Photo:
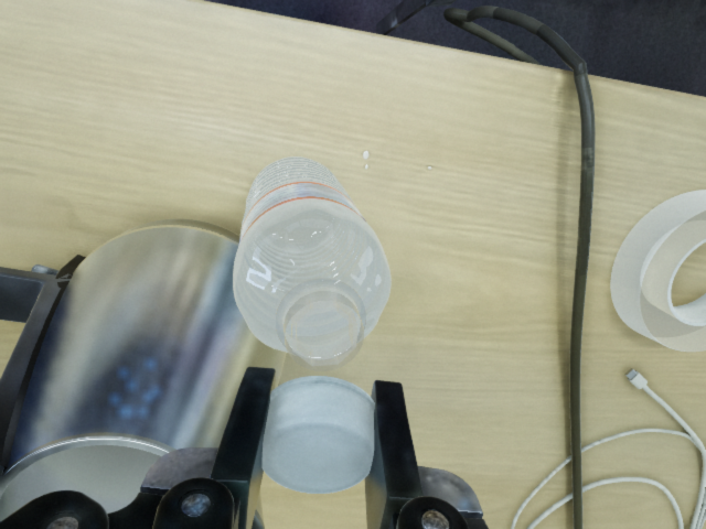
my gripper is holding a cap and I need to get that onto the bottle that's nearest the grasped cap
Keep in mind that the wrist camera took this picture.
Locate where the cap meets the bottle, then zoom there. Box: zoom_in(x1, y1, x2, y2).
zoom_in(170, 269, 430, 529)
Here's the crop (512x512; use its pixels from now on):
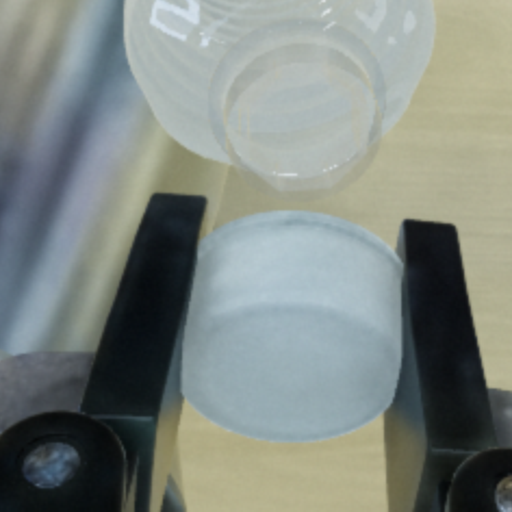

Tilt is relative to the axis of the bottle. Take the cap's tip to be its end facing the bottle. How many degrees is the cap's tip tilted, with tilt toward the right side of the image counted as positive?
10°

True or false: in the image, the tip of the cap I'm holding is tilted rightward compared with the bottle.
True

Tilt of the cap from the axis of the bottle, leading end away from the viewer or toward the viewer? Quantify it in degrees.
Toward, 11 degrees
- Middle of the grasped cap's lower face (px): (294, 293)
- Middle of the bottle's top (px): (305, 134)
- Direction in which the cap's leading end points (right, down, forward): [0.00, -0.53, 0.85]
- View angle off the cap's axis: 50 degrees
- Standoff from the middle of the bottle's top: 37 mm
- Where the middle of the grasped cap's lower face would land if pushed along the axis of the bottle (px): (272, 147)
